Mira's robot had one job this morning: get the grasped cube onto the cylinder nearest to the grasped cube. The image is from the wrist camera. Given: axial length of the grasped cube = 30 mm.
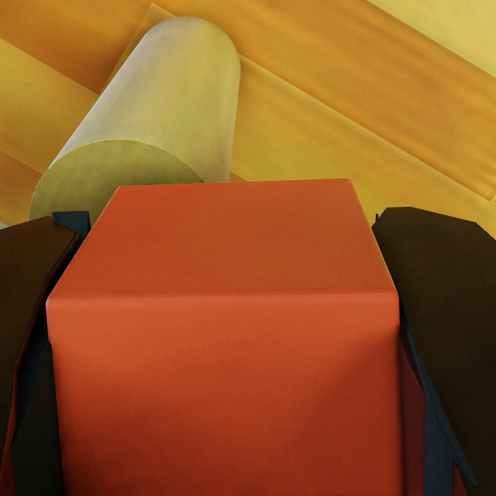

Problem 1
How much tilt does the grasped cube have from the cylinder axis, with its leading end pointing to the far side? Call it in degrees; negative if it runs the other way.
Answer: 8
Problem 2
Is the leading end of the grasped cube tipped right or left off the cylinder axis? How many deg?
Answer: right, 2°
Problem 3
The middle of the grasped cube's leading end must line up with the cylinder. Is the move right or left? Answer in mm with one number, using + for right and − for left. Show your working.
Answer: Leading end at (239, 293), cylinder at (124, 231)
Gap along the axis ≈ 13.8 mm
Pushed straight on, it lands at (242, 238)
Its miss has a component of 117.1 px right
Scale that way ≈ 6.82 px/mm
Offset = 117.1 / 6.82 = 17.2 mm
Answer: -17.2
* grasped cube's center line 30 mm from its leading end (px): (227, 456)
